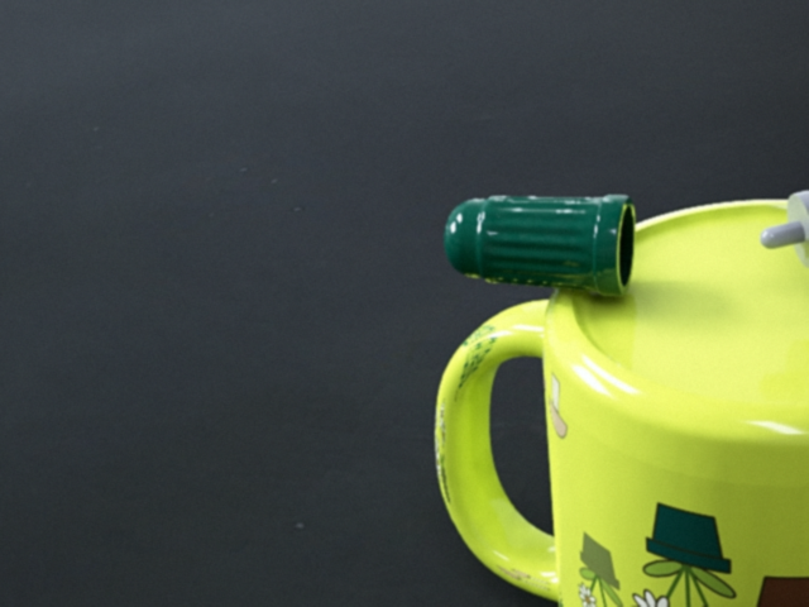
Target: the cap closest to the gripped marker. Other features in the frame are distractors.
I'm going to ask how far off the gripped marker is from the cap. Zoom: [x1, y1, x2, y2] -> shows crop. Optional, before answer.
[549, 110, 809, 370]
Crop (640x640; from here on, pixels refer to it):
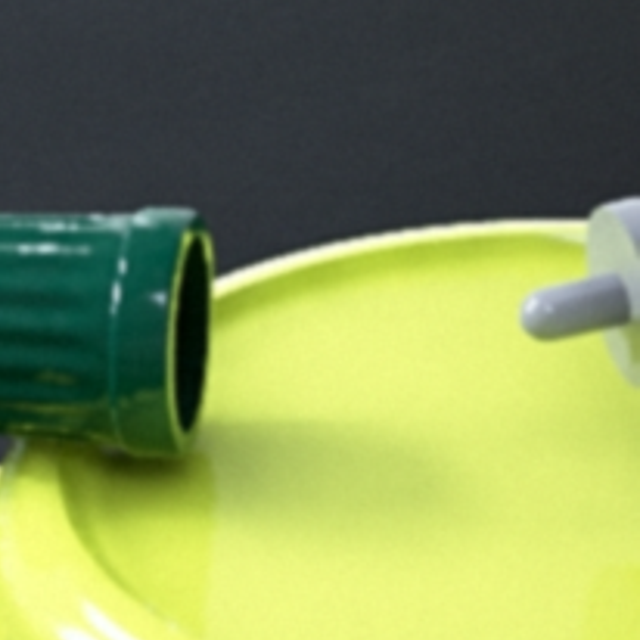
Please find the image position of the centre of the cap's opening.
x=191, y=334
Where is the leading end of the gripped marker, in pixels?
x=520, y=322
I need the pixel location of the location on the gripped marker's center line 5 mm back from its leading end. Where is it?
x=586, y=306
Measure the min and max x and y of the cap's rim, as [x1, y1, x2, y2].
[172, 235, 209, 433]
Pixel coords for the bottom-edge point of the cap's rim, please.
x=185, y=434
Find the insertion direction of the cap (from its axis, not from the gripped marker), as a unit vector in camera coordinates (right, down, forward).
[-0.95, -0.06, 0.30]
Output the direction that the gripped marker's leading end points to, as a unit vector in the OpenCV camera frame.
[-0.97, 0.23, -0.07]
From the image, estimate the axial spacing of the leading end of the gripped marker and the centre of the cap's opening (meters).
0.025 m
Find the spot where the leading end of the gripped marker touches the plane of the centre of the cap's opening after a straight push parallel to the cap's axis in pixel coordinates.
x=182, y=305
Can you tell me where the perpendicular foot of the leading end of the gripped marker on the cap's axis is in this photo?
x=524, y=351
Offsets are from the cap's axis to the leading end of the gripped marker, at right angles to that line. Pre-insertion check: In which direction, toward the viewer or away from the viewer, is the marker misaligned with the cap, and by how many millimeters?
Toward the viewer, 5 mm
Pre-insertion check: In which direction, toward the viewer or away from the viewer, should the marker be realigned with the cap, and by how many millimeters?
Away from the viewer, 5 mm
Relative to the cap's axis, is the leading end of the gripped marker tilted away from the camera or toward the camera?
toward
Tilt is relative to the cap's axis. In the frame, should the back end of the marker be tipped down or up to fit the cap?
down
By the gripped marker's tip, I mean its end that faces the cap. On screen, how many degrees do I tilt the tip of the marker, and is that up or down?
16°, up
